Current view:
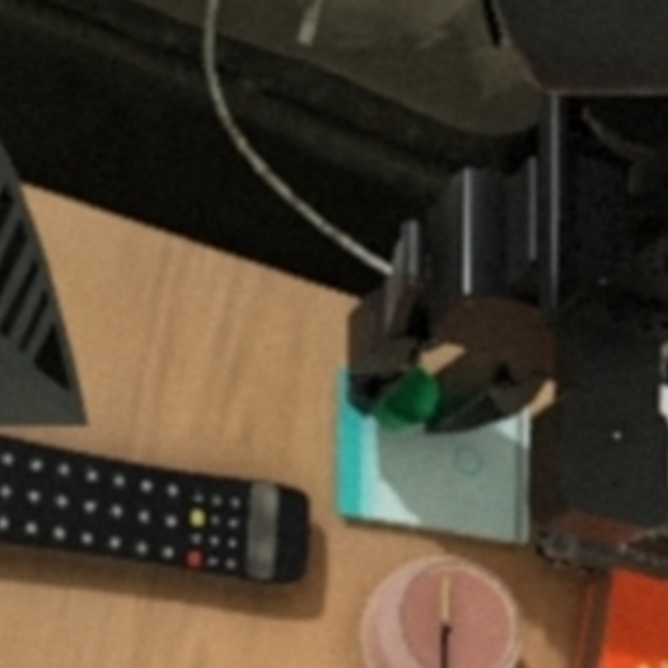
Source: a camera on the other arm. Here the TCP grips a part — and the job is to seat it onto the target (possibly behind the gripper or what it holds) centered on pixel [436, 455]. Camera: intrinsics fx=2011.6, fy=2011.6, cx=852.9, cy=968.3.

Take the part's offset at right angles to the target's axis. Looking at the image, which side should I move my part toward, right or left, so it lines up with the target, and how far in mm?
Right, 23.1 mm
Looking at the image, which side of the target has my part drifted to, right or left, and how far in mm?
Left, 23.1 mm
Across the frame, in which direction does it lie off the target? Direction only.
left
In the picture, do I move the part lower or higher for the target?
Move it lower in the picture.
